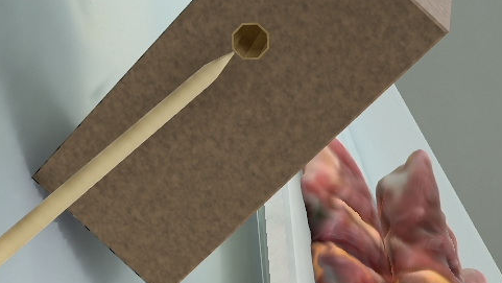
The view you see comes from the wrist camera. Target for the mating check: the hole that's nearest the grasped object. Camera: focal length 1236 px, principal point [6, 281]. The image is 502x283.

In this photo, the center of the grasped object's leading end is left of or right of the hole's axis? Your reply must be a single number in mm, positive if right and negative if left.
-1.7
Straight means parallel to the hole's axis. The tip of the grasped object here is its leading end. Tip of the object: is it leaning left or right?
Right.
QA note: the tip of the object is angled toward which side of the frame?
Right
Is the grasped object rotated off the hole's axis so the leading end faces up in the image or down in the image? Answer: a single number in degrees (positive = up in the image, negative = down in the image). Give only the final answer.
11
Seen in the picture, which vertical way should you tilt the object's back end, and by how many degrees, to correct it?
Up, 11°
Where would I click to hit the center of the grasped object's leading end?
[233, 52]
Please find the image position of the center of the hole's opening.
[250, 41]
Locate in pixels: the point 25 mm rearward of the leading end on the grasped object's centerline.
[180, 97]
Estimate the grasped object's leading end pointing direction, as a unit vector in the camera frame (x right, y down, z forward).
[0.58, -0.51, 0.63]
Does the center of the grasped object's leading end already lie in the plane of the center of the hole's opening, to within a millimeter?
no
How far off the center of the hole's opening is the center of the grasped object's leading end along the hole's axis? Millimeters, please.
15.0 mm
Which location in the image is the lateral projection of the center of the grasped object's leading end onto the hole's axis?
[240, 56]
